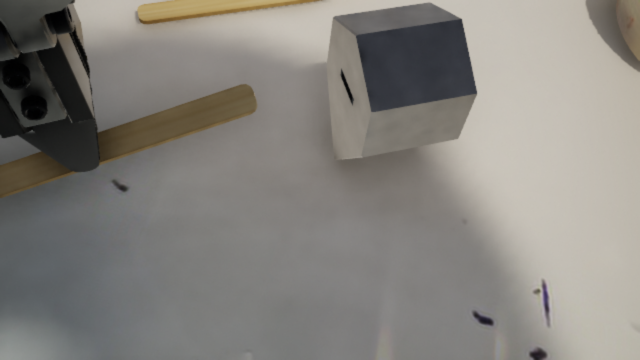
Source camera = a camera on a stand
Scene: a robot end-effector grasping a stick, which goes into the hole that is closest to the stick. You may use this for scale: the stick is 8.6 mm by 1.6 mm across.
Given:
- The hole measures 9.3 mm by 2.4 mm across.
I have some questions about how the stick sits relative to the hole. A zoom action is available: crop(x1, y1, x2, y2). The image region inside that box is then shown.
crop(160, 0, 420, 260)
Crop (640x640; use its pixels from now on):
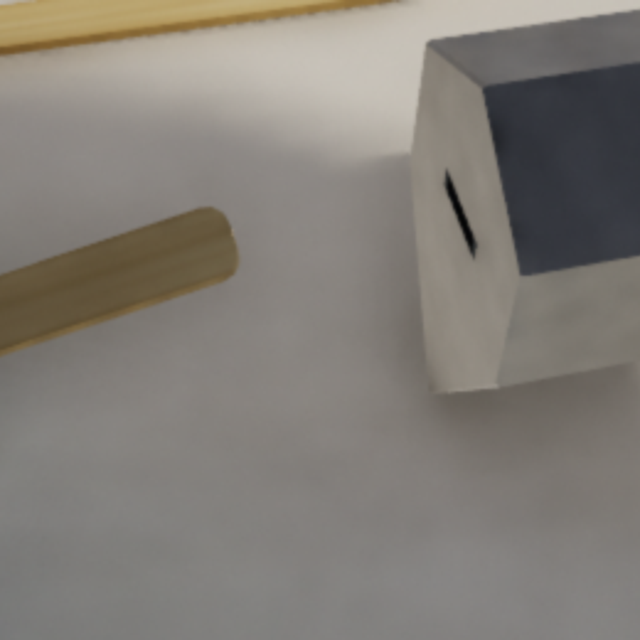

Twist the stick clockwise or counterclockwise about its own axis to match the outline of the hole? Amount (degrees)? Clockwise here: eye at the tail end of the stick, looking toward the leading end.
14° counterclockwise

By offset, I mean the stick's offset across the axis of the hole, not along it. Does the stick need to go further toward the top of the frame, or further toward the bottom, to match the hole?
Further toward the bottom

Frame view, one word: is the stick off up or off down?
up

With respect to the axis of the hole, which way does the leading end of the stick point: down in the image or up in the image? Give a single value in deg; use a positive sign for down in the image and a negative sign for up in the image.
-9

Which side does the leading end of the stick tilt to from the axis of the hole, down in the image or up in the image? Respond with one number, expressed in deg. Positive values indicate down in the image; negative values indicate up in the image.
-9

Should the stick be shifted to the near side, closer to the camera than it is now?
Yes

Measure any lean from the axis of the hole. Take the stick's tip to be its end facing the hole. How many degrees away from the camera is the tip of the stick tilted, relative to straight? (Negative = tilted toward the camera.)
-11°

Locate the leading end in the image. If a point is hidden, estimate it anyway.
[233, 237]

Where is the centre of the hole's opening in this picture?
[460, 214]

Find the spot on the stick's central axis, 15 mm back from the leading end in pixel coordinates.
[105, 280]

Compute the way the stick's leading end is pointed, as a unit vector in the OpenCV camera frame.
[0.95, -0.32, 0.01]

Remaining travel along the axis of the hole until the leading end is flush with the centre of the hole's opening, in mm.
25 mm

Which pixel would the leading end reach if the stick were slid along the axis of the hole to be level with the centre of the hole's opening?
[449, 201]

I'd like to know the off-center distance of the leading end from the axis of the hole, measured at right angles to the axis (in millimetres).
4
